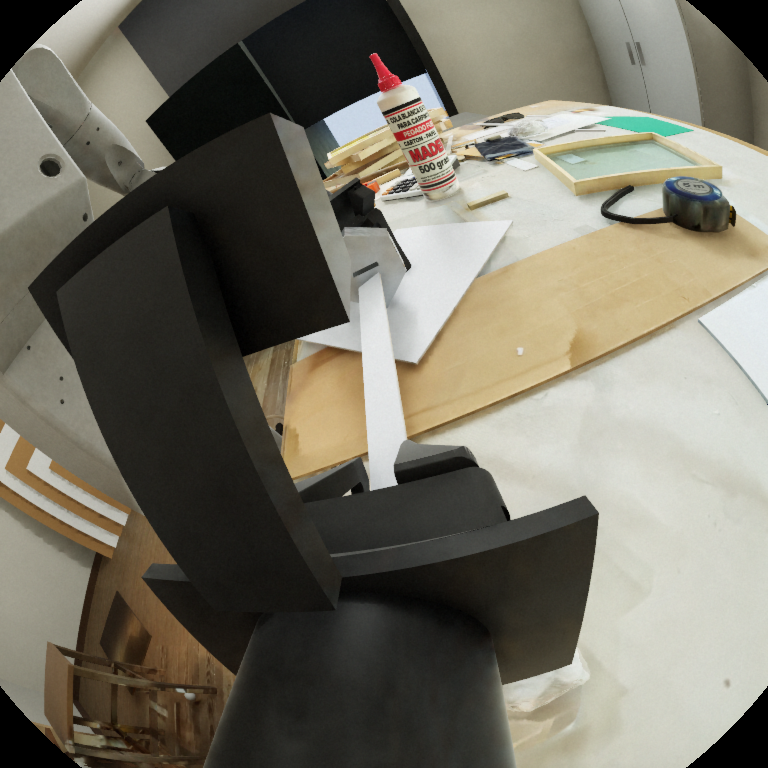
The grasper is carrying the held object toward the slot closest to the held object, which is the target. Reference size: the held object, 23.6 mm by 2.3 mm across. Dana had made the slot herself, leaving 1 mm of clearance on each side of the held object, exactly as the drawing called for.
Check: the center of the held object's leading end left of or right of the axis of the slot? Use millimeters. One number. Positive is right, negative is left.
2.4

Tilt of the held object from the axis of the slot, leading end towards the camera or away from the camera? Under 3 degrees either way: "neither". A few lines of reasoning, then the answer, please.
If it were straight, the held object would be seen about 28° from end-on
It's seen about 29° from end-on
Its tail end leans 29 - 28 = 1° away from the camera, so its leading end points towards the camera
Answer: neither

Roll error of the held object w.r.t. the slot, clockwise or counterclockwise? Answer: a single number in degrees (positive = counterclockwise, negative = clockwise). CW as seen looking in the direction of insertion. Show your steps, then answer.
Across its leading end, its midline runs from [359, 289] to [379, 273]
Matched to the slot, that would run from [357, 286] to [381, 275]
So it's rolled about 15° counterclockwise
Answer: 15

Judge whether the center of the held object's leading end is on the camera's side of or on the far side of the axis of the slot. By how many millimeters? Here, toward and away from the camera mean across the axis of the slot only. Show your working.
Leading end at [369, 281], slot at [364, 269]
Gap along the axis ≈ 3.2 mm
Pushed straight in, it lands at [369, 279]
Its miss has a component of 10.3 px away from the camera
Scale that way ≈ 1.0 px/mm
Offset = 10.3 / 1.0 = 10.3 mm
Answer: 10.3 mm to the far side

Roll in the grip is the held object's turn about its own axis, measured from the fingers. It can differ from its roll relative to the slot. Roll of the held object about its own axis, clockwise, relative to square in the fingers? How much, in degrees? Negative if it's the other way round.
-25

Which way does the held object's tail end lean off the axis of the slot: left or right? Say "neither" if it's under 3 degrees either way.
neither

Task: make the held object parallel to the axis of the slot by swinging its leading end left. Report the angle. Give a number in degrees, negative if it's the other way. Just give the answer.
1
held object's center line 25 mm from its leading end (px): [370, 295]
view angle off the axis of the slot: 26 degrees
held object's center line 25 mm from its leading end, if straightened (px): [371, 295]
